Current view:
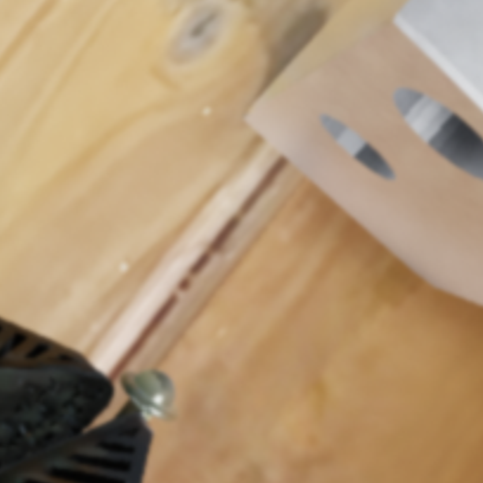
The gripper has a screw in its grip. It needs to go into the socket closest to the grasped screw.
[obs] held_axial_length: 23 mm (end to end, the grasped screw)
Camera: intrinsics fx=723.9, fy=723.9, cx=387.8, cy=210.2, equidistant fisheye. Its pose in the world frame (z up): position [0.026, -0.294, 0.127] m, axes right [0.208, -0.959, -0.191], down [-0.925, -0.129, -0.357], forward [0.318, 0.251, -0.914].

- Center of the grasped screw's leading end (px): (166, 374)
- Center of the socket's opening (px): (357, 147)
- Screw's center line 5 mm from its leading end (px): (140, 407)
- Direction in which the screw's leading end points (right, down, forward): [0.62, -0.77, 0.14]
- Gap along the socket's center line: 0.0337 m
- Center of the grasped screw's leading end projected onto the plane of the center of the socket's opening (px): (352, 152)
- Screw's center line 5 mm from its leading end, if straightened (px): (140, 406)
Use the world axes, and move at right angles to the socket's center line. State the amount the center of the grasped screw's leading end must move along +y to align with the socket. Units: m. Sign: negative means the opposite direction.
-0.0016
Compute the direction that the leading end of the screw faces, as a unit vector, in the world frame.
[0.89, -0.46, 0.02]
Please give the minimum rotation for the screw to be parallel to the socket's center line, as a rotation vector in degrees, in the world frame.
[1, 1, 0]
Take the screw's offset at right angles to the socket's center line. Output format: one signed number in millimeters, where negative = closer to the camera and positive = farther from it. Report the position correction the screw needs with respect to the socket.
-3.8
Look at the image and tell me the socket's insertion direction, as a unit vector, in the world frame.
[0.89, -0.46, 0.00]
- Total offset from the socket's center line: 0.0038 m
